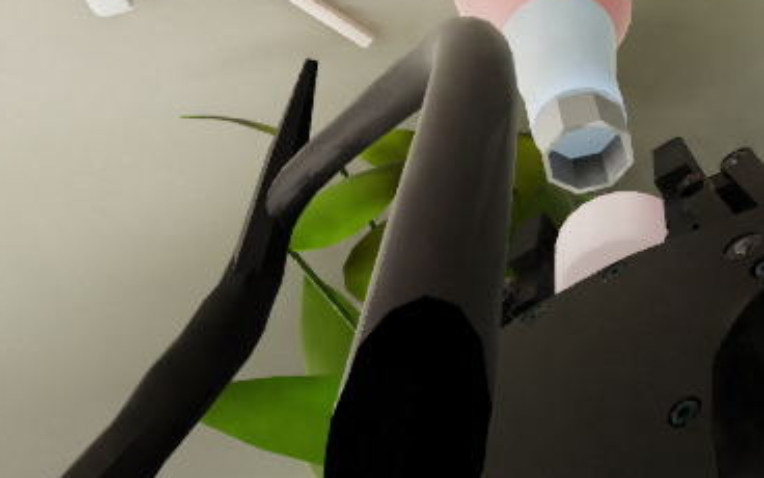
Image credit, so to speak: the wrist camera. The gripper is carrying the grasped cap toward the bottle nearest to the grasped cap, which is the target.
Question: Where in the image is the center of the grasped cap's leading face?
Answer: (624, 250)
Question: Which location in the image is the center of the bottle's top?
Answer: (588, 158)
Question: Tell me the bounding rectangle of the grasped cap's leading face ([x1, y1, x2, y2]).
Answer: [555, 191, 691, 304]
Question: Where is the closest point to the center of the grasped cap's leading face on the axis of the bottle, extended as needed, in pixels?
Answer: (617, 266)
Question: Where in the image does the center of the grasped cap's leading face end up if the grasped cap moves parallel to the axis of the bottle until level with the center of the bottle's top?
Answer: (594, 142)
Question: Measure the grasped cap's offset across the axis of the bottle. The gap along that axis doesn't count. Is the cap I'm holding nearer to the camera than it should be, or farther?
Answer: It's nearer than it should be.
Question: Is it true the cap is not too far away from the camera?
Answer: Yes
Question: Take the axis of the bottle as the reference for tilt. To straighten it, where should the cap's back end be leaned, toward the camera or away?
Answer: It should be leaned away from the camera.
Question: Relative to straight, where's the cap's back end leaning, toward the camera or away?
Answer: It's leaning toward the camera.
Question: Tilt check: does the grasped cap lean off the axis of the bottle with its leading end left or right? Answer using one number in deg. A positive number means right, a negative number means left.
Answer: 5
